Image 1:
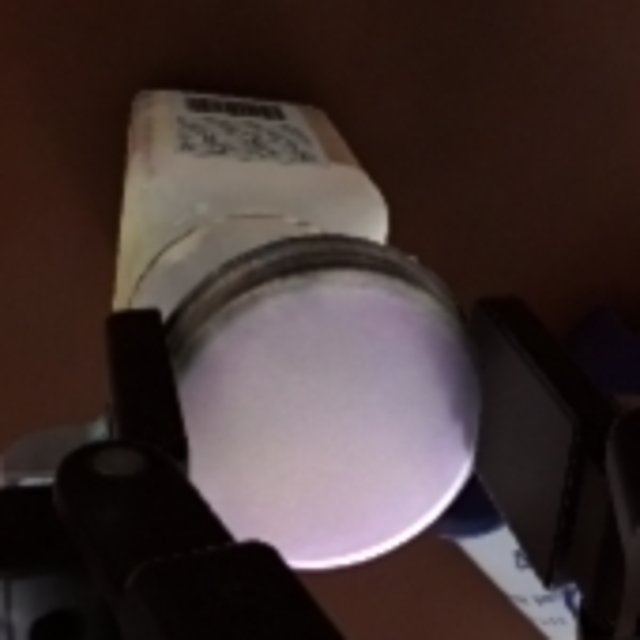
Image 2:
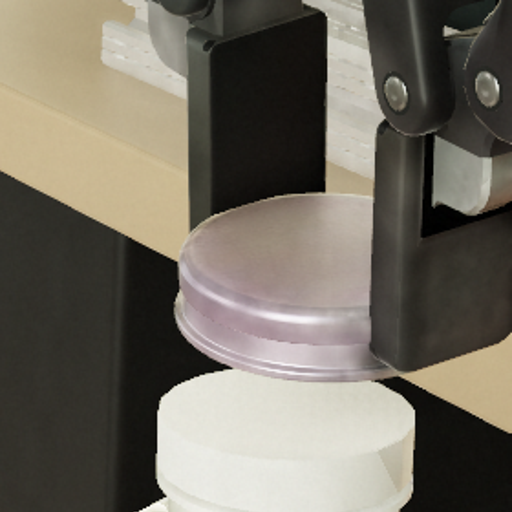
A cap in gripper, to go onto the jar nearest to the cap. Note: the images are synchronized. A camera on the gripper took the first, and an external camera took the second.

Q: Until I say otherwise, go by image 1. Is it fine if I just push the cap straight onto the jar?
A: Not yet. Tilt the cap's back end 2.4° left and 6.3° closer to the camera, pivoting on its leading end. Move the cap 6.0 mm left and 0.7 mm farther from the camera. Then slide it straight on.
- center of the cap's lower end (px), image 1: (311, 391)
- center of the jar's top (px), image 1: (258, 363)
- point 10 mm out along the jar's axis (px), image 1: (264, 389)
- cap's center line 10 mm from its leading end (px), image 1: (325, 428)
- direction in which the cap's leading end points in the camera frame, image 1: [-0.01, -0.33, 0.94]
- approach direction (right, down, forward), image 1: [0.06, -0.24, 0.97]
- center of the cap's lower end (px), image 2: (325, 315)
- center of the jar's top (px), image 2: (286, 411)
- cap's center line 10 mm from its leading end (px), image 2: (325, 254)
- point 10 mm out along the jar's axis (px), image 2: (288, 349)
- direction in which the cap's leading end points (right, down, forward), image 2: [0.06, 0.88, 0.47]
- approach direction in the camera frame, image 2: [0.01, 0.92, 0.38]
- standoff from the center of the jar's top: 16.6 mm
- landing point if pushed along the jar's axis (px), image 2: (320, 420)
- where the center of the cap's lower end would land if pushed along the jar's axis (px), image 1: (297, 347)
